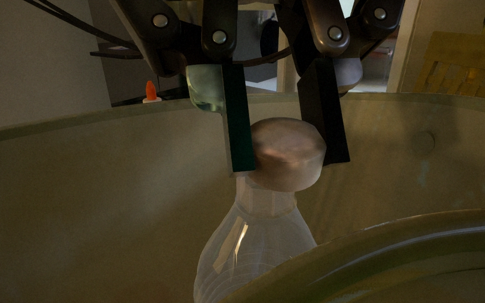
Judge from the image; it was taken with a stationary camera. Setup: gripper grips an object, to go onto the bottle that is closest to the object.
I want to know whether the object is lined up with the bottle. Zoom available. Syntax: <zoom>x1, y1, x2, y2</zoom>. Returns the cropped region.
<zoom>220, 90, 360, 230</zoom>
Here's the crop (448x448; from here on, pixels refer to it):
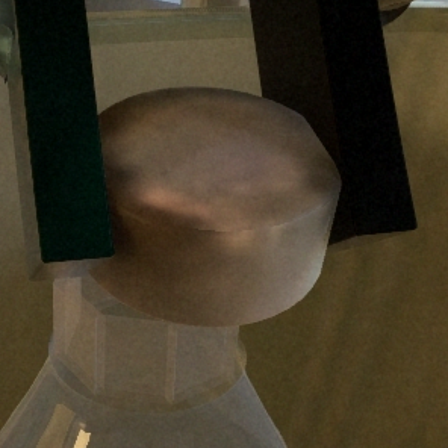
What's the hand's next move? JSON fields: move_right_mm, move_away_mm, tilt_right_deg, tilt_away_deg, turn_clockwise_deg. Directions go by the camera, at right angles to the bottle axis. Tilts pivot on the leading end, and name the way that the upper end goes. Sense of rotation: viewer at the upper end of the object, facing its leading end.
{"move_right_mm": -5.3, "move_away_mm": -0.9, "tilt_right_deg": -2, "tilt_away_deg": 10, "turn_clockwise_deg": 0}
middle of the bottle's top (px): (149, 274)
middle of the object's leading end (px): (196, 246)
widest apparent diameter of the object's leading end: 246 px
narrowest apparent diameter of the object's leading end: 155 px
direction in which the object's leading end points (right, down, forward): [0.00, 0.80, 0.60]
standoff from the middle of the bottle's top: 3.6 mm
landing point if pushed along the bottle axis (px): (195, 273)
